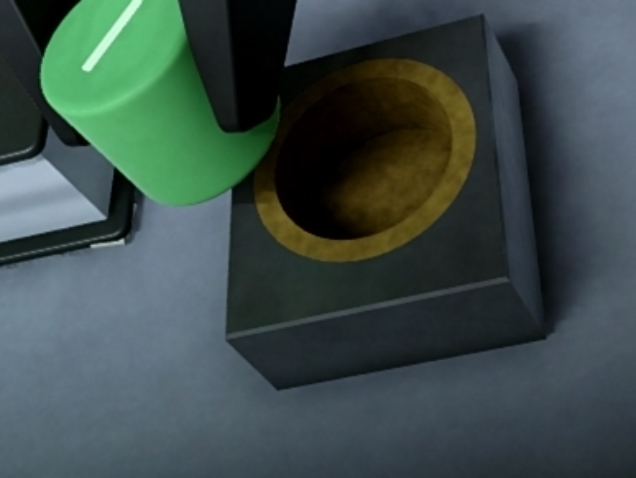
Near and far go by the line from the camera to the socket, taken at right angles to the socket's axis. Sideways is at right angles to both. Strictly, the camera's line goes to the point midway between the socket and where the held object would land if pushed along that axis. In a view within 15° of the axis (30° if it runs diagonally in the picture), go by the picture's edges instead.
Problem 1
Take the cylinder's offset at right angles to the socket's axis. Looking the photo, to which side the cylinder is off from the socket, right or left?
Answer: Left
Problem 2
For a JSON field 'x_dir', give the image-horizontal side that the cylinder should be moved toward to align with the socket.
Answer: right
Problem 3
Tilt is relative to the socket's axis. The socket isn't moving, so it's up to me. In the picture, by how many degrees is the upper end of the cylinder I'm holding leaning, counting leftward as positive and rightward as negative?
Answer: 3°
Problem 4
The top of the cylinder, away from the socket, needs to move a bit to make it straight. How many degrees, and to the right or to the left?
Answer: 3° to the right
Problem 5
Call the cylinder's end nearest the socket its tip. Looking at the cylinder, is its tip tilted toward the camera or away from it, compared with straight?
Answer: toward
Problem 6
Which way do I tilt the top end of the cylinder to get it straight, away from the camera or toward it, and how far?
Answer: Toward the camera, 5 degrees
